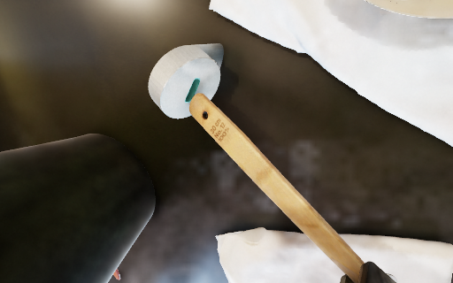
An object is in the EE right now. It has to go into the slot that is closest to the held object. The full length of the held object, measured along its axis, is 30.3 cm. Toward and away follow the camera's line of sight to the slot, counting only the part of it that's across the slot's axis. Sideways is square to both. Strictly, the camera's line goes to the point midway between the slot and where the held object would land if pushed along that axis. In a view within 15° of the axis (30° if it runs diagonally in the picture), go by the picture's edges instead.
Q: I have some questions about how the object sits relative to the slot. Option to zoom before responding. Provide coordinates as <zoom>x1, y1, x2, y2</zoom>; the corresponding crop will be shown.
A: <zoom>140, 40, 270, 170</zoom>
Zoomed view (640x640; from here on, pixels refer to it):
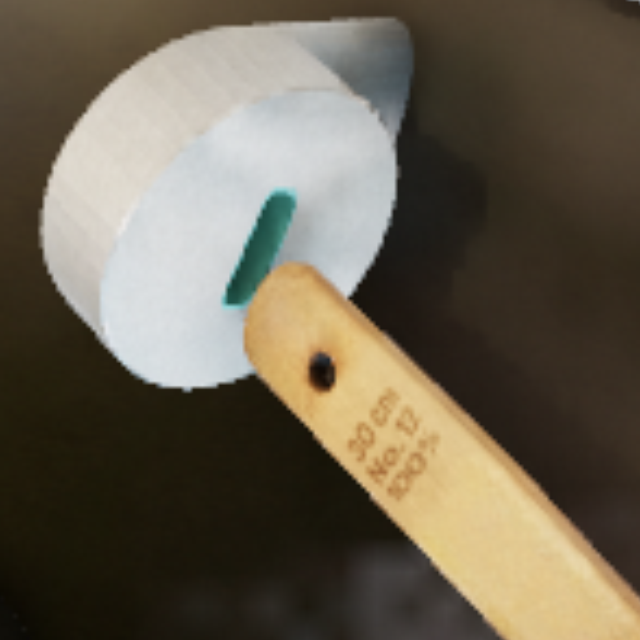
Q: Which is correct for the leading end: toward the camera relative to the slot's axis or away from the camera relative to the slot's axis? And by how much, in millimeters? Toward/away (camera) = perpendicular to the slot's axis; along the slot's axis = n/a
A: 7.9 mm away
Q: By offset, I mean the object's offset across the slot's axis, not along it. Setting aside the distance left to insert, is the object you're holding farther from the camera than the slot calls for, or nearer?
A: Farther
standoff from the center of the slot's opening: 2.1 mm
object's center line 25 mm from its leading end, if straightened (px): (351, 385)
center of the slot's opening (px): (260, 250)
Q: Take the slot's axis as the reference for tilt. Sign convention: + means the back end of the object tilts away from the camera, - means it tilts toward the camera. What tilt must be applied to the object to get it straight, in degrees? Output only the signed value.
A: -2
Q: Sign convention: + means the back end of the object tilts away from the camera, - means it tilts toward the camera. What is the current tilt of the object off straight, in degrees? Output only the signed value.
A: +2
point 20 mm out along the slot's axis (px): (330, 319)
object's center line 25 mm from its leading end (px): (351, 387)
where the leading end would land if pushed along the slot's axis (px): (259, 291)
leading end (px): (265, 298)
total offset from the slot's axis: 9.5 mm
